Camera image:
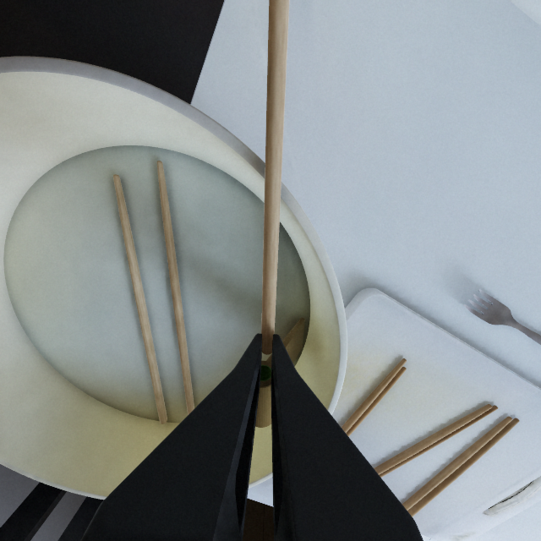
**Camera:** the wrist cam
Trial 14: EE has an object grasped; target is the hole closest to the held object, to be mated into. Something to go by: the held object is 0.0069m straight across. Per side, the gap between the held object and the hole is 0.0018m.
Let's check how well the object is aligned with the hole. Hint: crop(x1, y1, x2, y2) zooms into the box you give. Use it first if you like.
crop(200, 280, 310, 390)
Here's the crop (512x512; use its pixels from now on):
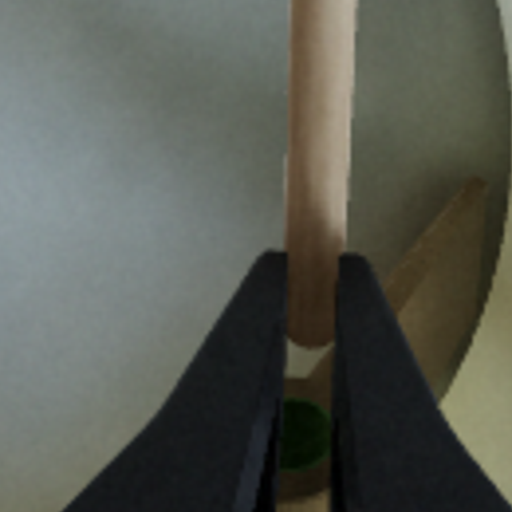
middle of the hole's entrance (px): (289, 432)
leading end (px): (311, 331)
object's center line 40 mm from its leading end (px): (322, 13)
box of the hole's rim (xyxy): [246, 399, 331, 468]
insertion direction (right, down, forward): [-0.03, 0.95, 0.30]
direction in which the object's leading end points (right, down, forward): [-0.03, 0.95, 0.30]
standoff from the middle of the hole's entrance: 15 mm
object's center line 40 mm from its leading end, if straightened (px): (319, 13)
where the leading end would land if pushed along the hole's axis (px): (308, 433)
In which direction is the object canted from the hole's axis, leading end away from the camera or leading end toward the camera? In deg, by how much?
away, 0.1°
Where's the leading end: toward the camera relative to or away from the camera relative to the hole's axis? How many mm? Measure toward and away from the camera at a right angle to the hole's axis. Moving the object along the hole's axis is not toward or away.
0 mm
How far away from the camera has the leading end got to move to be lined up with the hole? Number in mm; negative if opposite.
0
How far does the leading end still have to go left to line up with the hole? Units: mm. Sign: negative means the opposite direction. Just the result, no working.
2
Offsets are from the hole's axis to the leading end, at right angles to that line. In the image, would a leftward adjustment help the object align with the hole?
Yes
